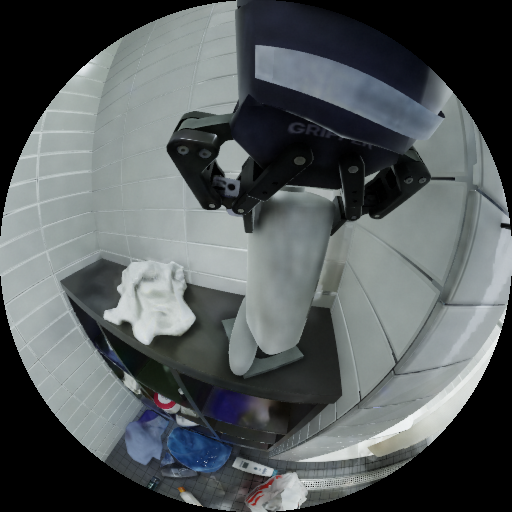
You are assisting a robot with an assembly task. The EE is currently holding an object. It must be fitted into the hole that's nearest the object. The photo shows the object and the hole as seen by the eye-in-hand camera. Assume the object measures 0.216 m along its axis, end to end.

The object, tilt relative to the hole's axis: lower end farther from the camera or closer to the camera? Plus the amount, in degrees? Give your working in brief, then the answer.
If it were straight, the object would be seen about 44° from end-on
It's seen about 39° from end-on
Its top leans 44 - 39 = 5° closer to the camera, so its lower end points farther from the camera
=> 5 deg farther
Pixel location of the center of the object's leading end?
(271,330)
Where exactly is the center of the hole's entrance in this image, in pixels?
(262,337)
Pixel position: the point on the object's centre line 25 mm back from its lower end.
(273,319)
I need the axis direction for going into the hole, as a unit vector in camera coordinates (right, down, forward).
[-0.06, 0.93, 0.37]
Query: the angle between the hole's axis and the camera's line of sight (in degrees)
42
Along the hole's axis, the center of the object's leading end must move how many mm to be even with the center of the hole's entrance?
Hard to tell from this far: roughly 17 to 48 mm. A closer look would settle it.
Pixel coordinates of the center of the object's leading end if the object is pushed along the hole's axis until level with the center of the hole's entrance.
(268,346)
